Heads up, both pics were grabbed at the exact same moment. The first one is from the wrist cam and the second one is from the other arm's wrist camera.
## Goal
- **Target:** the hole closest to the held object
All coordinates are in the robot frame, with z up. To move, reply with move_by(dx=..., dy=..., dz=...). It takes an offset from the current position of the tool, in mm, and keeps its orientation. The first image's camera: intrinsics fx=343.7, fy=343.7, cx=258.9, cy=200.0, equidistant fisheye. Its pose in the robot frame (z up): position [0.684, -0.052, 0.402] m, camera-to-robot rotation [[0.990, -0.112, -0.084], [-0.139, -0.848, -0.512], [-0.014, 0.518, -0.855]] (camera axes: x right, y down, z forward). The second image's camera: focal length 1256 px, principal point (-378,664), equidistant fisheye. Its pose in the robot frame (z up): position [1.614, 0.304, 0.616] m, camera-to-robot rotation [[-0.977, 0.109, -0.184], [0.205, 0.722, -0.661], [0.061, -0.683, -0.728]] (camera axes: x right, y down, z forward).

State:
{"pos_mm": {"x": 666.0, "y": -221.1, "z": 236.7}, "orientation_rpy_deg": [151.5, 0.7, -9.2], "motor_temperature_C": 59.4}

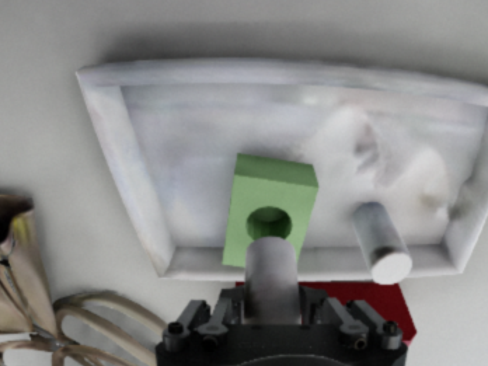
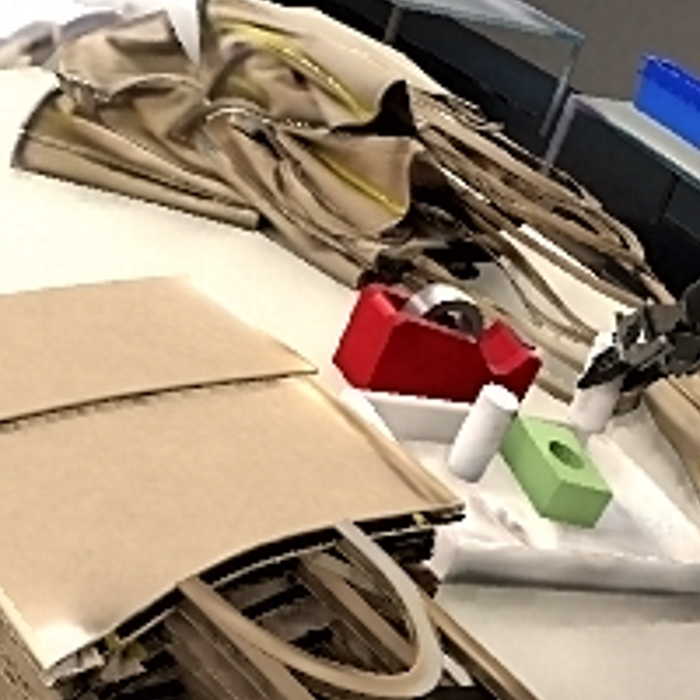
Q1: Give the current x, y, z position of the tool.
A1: {"x": 666.0, "y": -221.1, "z": 236.7}
